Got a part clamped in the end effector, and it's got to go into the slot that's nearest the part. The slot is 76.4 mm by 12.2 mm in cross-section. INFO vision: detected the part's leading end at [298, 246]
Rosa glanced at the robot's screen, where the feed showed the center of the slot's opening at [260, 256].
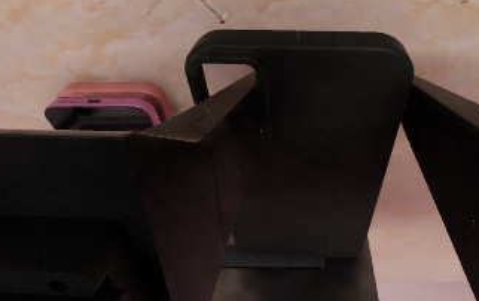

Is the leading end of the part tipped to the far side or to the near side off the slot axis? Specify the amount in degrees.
0°
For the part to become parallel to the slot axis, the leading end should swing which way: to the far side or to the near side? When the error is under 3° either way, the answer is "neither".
neither
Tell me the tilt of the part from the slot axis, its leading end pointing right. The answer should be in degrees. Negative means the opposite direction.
-1
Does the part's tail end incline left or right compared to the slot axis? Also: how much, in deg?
right, 1°
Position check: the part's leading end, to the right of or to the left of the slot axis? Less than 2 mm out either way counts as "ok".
right
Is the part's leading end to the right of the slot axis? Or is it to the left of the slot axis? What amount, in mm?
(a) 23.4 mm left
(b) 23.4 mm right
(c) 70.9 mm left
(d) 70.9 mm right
b
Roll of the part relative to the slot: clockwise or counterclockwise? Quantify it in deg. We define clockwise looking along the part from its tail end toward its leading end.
clockwise, 2°
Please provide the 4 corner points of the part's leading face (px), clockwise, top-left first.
[250, 234], [347, 239], [349, 258], [247, 253]
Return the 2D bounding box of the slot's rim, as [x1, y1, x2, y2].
[195, 244, 324, 269]
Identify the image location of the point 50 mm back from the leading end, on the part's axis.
[298, 203]
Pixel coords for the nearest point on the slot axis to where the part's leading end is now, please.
[259, 252]
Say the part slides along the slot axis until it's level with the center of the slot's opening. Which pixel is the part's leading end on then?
[298, 249]
